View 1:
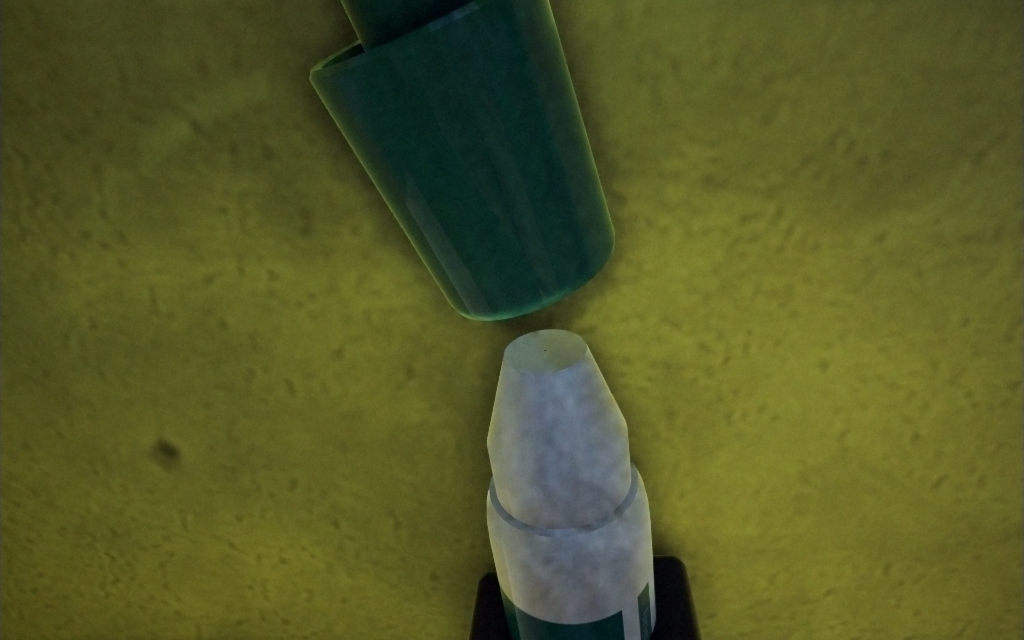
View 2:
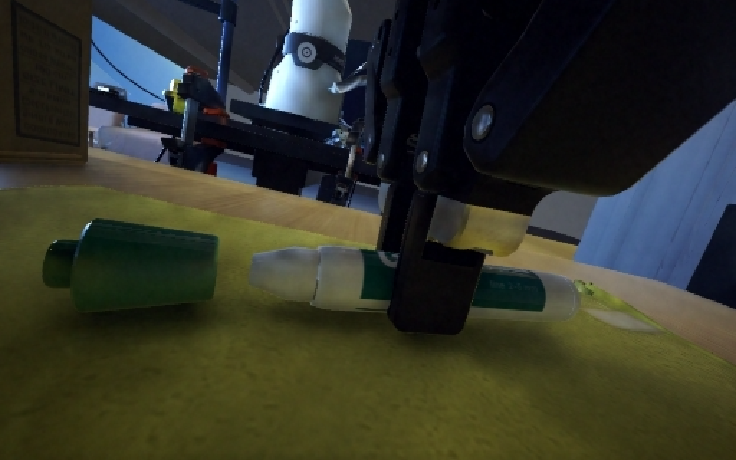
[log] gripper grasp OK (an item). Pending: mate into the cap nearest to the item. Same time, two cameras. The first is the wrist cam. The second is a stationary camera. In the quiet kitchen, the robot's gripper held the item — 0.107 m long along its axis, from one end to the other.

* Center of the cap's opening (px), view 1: (532, 269)
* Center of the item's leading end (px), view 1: (545, 350)
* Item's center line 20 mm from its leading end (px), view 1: (566, 505)
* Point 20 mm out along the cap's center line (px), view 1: (604, 430)
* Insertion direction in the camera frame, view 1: [-0.39, -0.80, -0.46]
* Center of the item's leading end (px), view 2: (251, 269)
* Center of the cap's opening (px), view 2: (214, 267)
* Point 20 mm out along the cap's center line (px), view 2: (293, 269)
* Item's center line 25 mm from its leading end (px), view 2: (344, 278)
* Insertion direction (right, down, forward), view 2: [-0.84, -0.10, -0.53]
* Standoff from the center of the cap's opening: 8 mm
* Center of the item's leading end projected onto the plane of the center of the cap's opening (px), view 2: (215, 268)
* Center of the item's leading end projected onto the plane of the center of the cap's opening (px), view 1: (512, 279)
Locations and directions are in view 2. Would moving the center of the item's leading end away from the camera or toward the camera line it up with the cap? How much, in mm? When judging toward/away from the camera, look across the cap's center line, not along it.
2 mm away
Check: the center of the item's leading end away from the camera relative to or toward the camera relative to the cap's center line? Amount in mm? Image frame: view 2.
2 mm toward
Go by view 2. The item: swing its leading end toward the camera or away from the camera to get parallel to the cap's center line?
Toward
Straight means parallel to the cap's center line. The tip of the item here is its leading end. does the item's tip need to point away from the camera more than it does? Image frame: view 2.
no
